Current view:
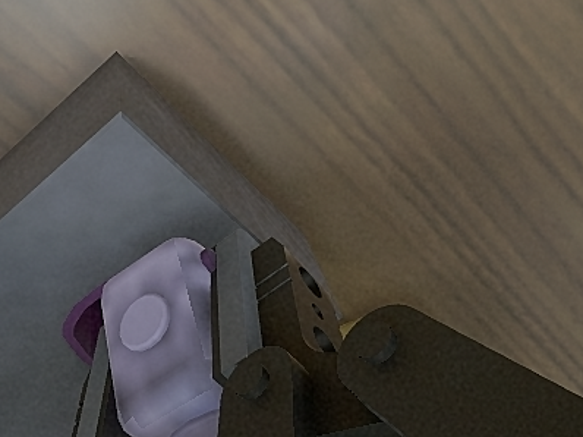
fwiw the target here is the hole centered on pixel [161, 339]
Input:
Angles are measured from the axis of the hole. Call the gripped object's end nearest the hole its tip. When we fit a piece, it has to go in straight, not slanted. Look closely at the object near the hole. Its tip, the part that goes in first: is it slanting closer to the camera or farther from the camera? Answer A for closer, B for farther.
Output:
A
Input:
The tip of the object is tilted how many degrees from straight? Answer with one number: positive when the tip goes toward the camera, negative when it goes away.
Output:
+13.2°
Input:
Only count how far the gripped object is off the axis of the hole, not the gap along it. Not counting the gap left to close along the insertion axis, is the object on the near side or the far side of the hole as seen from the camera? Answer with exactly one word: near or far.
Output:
near
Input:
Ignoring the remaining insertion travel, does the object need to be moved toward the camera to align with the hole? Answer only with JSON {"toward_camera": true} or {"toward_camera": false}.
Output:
{"toward_camera": false}
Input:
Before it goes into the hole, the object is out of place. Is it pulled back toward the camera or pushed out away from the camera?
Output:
Pulled back
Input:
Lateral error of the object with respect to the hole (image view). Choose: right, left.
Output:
Right
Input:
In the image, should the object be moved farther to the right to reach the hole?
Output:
No
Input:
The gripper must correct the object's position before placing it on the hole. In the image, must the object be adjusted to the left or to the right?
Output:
To the left
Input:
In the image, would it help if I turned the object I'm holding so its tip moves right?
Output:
Yes
